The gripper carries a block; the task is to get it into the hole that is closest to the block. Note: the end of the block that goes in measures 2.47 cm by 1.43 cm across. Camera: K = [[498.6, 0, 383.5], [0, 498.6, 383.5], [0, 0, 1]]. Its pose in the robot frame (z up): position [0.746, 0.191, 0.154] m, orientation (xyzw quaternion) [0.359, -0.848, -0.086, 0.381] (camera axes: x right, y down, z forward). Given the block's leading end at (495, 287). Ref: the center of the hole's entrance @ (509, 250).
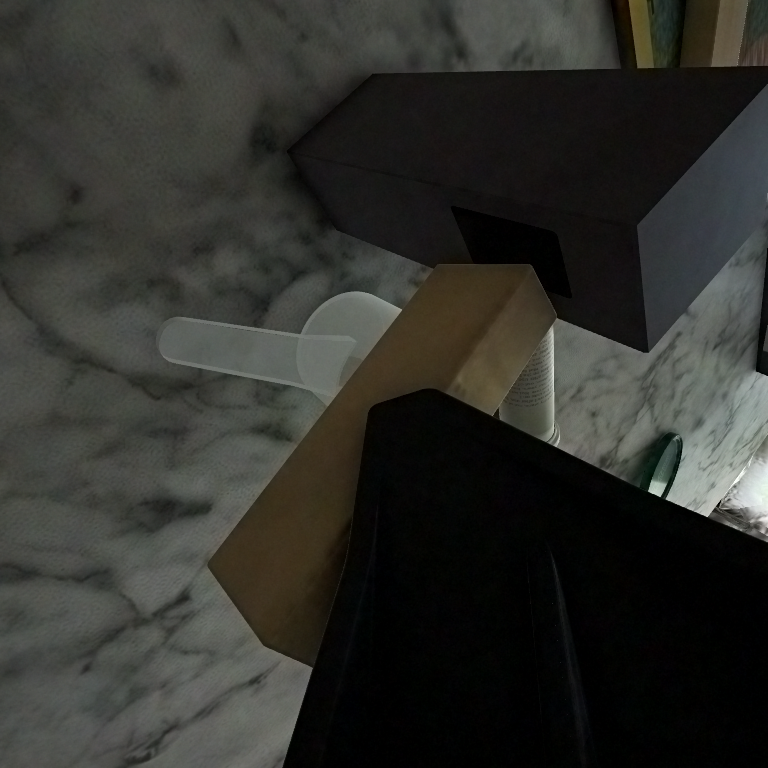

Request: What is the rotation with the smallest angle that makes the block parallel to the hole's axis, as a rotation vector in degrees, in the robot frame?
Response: [-10, 0, 0]

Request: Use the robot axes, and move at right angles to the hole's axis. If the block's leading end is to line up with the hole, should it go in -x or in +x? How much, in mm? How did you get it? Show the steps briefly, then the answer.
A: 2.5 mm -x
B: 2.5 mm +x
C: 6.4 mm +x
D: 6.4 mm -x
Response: Move right ≈ -3.3 mm, along [-0.70, 0.02, 0.72]
Move away from the camera ≈ -0.2 mm, along [-0.72, 0.02, -0.70]
x: -3.3 × -0.7 + -0.2 × -0.72 = 2.5 mm
Answer: B

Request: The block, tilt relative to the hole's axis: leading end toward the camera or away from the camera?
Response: away

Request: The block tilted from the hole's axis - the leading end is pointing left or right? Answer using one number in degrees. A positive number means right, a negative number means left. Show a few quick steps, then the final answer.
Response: Leading end at (495, 287)
50 mm back along its center line: (350, 491)
If it were straight, that would be at (322, 468)
The difference has a component of 34.4 px right
At about 5.46 px/mm, that's 34.4 / 5.46 = 6.3 mm
Its tail end leans asin(6.3 / 50) = 7° that way, so its leading end points left
Answer: -7

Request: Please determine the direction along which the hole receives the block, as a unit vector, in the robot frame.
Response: [-0.03, -1.00, 0.00]

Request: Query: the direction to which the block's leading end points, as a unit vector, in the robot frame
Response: [-0.03, -0.98, -0.17]

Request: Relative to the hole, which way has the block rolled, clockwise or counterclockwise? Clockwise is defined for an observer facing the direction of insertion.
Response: counterclockwise

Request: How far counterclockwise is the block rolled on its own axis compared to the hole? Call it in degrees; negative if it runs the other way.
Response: +10

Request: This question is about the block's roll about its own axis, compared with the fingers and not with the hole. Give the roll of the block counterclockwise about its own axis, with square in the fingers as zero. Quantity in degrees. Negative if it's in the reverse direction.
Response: +8

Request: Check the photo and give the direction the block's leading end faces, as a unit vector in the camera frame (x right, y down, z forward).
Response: [0.57, -0.77, 0.27]

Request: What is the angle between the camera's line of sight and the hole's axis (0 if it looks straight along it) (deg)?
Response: 61

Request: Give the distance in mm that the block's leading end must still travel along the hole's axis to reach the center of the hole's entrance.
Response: 7.8 mm

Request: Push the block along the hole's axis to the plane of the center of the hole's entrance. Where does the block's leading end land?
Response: (520, 262)

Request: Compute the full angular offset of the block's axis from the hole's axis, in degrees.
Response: 10
